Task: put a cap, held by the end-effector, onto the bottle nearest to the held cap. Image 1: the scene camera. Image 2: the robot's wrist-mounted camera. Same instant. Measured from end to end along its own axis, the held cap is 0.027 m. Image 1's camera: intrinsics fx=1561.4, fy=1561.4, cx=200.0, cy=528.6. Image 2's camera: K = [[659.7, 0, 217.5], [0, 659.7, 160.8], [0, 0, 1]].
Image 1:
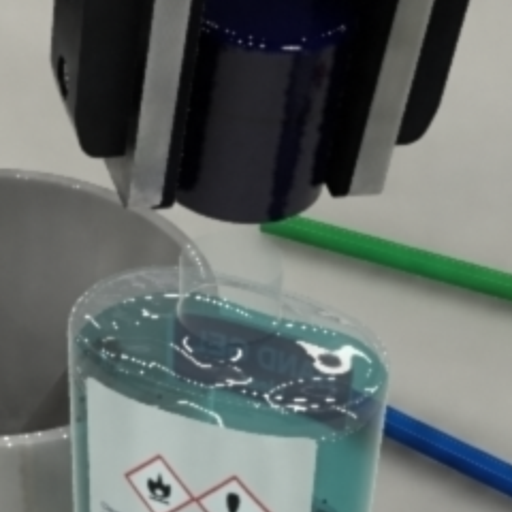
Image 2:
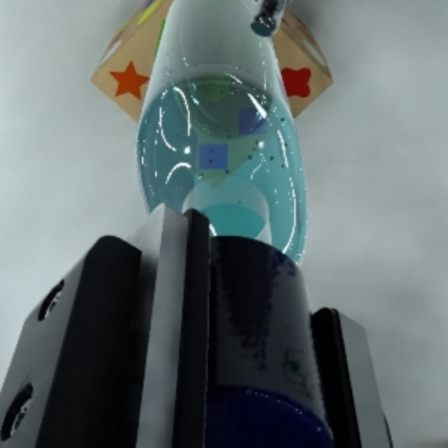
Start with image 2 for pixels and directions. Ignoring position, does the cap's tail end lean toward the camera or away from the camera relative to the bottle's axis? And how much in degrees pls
away, 6°
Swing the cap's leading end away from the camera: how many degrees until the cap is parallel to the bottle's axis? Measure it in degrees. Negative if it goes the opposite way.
+6
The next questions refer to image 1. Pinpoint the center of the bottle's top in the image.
(228, 313)
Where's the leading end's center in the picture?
(236, 172)
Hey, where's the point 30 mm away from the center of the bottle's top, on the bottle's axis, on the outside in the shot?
(237, 130)
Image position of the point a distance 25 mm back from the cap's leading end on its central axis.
(263, 4)
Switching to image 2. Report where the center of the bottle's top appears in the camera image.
(224, 213)
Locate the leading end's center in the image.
(225, 297)
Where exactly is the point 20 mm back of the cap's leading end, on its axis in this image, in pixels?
(226, 415)
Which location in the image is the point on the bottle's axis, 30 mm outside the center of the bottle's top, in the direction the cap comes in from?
(226, 324)
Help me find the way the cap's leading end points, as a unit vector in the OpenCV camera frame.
[0.00, -0.54, 0.84]
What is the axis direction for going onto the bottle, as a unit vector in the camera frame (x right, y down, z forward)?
[0.00, -0.44, 0.90]
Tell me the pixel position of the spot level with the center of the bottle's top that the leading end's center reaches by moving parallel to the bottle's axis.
(224, 214)
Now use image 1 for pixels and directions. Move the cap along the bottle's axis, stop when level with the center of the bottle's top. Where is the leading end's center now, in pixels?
(229, 314)
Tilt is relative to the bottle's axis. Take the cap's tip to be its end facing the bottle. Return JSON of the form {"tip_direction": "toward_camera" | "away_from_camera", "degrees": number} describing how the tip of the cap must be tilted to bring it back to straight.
{"tip_direction": "toward_camera", "degrees": 3}
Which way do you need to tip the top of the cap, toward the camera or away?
away
